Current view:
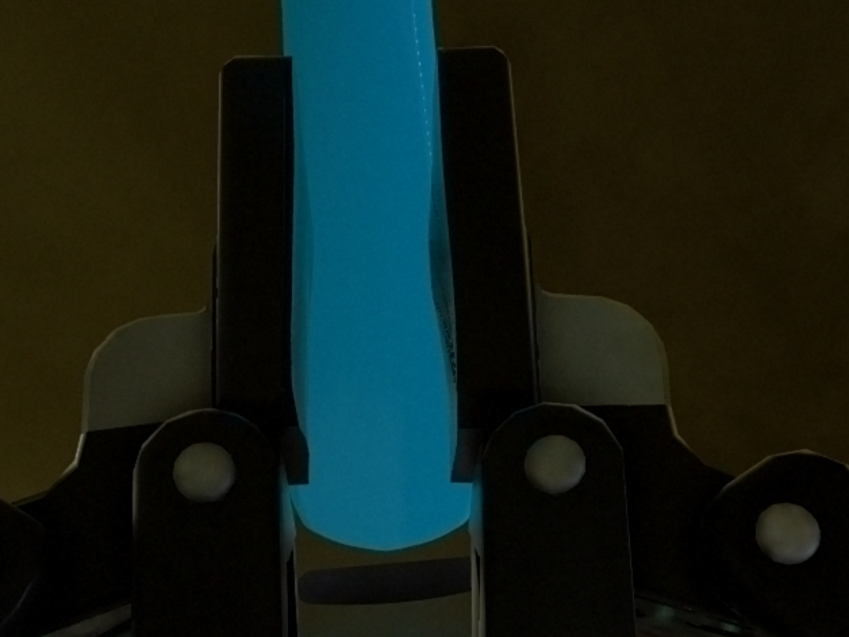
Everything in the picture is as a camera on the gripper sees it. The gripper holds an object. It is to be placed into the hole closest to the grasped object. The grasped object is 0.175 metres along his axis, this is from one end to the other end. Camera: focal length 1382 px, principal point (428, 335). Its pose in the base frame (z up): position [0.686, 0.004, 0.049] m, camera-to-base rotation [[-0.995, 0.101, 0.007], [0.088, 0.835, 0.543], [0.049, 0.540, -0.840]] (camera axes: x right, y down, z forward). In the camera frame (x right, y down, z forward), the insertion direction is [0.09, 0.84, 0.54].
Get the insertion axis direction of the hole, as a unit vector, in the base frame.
[0.00, 1.00, 0.00]
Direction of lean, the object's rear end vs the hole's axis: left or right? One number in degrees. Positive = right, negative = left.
3
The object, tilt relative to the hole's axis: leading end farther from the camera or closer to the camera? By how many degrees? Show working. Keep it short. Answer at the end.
If it were straight, the object would be seen about 49° from end-on
It's seen about 39° from end-on
Its rear end leans 49 - 39 = 10° closer to the camera, so its leading end points farther from the camera
Answer: 10 degrees farther
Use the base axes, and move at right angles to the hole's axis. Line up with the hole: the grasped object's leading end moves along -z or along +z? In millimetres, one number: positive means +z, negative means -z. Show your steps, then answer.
Move right ≈ 0.3 mm, along [-1.00, 0.00, -0.07]
Move farther from the camera ≈ 0.4 mm, along [0.07, 0.00, -1.00]
z: 0.3 × -0.07 + 0.4 × -1.0 = -0.4 mm
Answer: -0.4
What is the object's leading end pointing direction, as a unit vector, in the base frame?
[0.06, 0.98, -0.17]
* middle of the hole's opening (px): (395, 582)
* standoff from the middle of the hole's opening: 8.7 mm
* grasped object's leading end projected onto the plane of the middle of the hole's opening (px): (394, 584)
